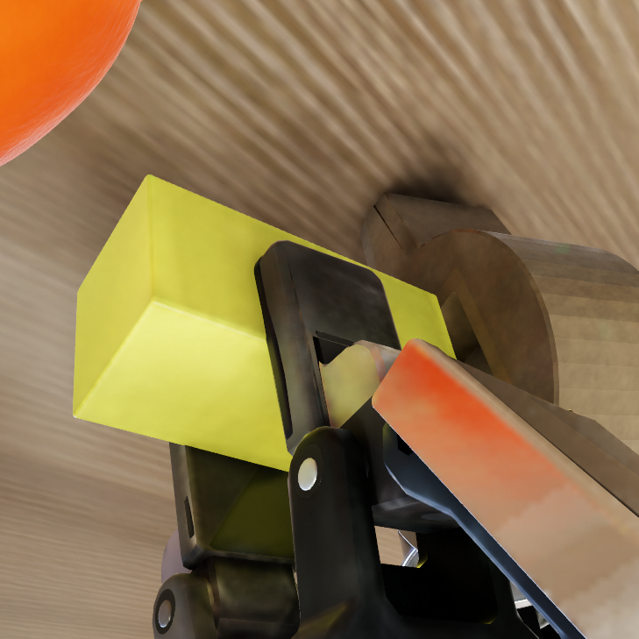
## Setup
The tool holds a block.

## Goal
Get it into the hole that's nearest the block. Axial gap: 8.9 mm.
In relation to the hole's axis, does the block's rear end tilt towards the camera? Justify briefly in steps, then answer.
If it were straight, the block would be seen about 58° from end-on
It's seen about 54° from end-on
Its rear end leans 58 - 54 = 4° towards the camera, so its leading end points away from the camera
=> Yes
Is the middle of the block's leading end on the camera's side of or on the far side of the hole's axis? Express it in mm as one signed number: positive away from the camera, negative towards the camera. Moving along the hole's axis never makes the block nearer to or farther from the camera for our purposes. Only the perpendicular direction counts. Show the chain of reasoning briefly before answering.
Leading end at (406, 394), hole at (442, 396)
Gap along the axis ≈ 8.9 mm
Pushed straight in, it lands at (444, 395)
Its miss has a component of 1.7 px towards the camera
Scale that way ≈ 2.89 px/mm
Offset = 1.7 / 2.89 = 0.6 mm
=> -0.6
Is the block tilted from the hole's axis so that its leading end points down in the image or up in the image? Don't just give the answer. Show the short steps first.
Leading end at (406, 394)
50 mm back along its center line: (167, 315)
If it were straight, that would be at (149, 385)
The difference has a component of 69.9 px up in the image
At about 6.12 px/mm, that's 69.9 / 6.12 = 11.4 mm
Its rear end leans asin(11.4 / 50) = 13° that way, so its leading end points down in the image
=> Down
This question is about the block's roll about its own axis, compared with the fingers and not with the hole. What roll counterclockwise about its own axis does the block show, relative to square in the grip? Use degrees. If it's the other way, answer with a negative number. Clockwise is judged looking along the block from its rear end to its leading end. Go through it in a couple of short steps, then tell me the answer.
Across its leading end, its midline runs from (362, 436) to (454, 347)
Square in the fingers, that would run from (362, 435) to (454, 348)
So it's rolled about 1° counterclockwise
=> 1
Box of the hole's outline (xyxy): [387, 287, 511, 502]
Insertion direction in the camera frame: [0.87, 0.02, 0.49]
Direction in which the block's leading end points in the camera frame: [0.80, 0.25, 0.54]
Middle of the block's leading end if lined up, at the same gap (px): (404, 395)
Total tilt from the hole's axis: 14°
